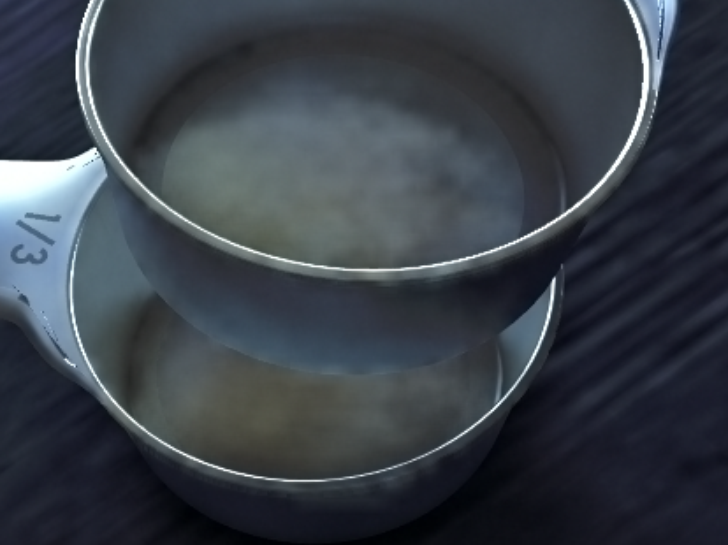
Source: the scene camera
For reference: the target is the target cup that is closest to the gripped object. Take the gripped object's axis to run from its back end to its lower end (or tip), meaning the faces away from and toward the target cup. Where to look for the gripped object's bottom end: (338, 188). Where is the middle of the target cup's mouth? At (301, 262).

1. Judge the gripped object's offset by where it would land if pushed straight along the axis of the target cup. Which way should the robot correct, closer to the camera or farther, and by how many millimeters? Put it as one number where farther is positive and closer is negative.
-1.0 mm
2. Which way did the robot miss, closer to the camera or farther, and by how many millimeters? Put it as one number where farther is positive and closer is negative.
+1.0 mm
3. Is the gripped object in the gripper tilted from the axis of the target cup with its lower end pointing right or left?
Left
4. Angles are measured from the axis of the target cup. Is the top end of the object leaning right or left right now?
Right
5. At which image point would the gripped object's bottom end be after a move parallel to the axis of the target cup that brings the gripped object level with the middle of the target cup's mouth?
(340, 254)
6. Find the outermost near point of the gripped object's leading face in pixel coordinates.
(349, 381)
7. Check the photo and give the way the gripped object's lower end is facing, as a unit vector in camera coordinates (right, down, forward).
[0.11, 0.53, 0.84]
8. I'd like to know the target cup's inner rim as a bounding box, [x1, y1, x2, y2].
[72, 85, 552, 476]
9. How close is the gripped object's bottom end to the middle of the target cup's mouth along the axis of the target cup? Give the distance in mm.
14.5 mm
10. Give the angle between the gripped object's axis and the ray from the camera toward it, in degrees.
38.1°
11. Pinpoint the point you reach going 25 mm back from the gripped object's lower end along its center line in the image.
(357, 43)
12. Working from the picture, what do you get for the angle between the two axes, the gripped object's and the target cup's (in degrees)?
5.2°
